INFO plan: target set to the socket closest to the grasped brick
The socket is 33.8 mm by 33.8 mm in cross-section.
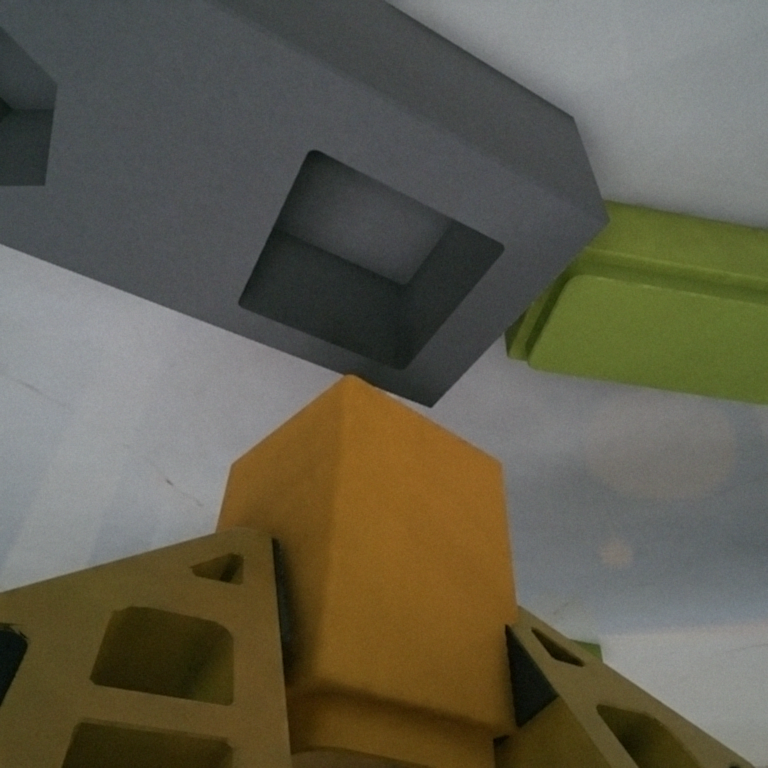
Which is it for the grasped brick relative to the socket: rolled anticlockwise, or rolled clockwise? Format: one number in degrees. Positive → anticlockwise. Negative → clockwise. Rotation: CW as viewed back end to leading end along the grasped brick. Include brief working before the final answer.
Across its leading end, its midline runs from (282, 422) to (434, 499)
Matched to the socket, that would run from (271, 434) to (447, 491)
So it's rolled about 13° clockwise
Final answer: -13
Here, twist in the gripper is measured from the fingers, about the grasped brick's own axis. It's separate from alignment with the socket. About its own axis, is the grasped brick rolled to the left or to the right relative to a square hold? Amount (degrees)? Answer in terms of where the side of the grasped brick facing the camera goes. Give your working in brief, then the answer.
Across its leading end, its midline runs from (282, 422) to (434, 499)
Square in the fingers, that would run from (271, 434) to (447, 491)
So it's rolled about 13° to the right
Final answer: 13° right
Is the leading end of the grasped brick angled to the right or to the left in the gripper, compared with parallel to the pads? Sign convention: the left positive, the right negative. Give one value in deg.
0
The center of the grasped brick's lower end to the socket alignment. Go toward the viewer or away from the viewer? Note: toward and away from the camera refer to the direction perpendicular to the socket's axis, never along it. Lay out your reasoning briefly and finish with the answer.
Leading end at (364, 464), socket at (364, 277)
Gap along the axis ≈ 25.2 mm
Pushed straight in, it lands at (372, 353)
Its miss has a component of 74.0 px away from the viewer
Scale that way ≈ 4.17 px/mm
Offset = 74.0 / 4.17 = 17.7 mm
Final answer: toward
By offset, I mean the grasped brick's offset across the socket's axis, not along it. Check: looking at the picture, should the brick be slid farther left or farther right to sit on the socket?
Farther left
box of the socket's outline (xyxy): [236, 146, 508, 372]
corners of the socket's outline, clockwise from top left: (310, 146), (508, 246), (402, 372), (236, 305)
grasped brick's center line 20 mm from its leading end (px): (356, 584)
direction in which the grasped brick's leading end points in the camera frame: [0.04, -0.75, 0.66]
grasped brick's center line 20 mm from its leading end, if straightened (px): (355, 583)
